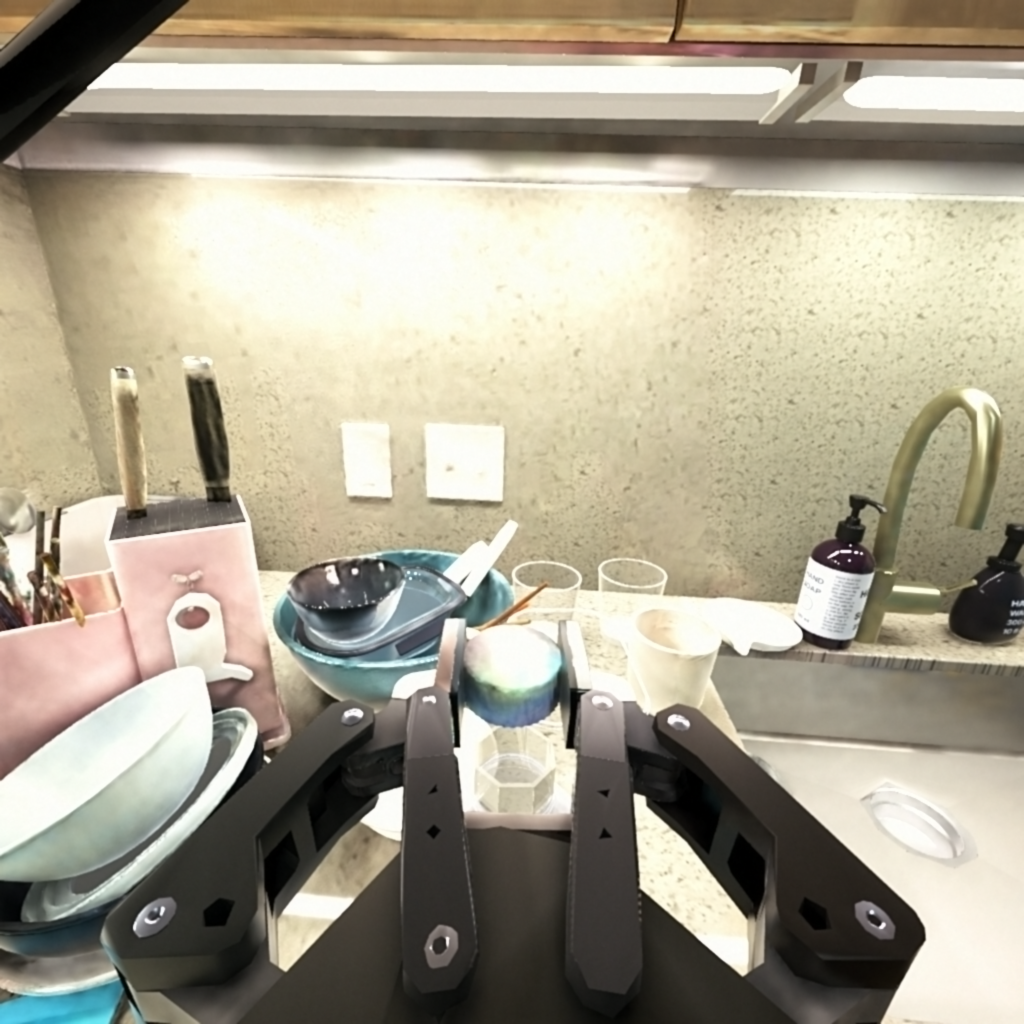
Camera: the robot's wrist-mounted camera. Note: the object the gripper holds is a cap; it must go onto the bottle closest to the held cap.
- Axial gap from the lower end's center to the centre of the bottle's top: 18.4 mm
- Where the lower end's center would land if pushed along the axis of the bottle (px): [509, 732]
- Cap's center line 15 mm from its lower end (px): [513, 654]
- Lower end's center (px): [511, 689]
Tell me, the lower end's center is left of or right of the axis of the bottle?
Left
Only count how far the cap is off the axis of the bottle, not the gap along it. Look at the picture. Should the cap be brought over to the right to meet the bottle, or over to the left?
right
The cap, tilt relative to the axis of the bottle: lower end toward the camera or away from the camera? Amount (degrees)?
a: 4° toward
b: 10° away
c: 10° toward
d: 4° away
d
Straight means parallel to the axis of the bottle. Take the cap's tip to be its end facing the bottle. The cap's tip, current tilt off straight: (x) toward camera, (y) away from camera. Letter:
y
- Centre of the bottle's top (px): [514, 753]
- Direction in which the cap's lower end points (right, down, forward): [-0.04, 0.92, 0.39]
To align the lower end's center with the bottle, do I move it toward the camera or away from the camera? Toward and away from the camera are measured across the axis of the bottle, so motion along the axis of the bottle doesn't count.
Toward
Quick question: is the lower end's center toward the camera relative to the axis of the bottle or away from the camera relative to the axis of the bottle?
Away
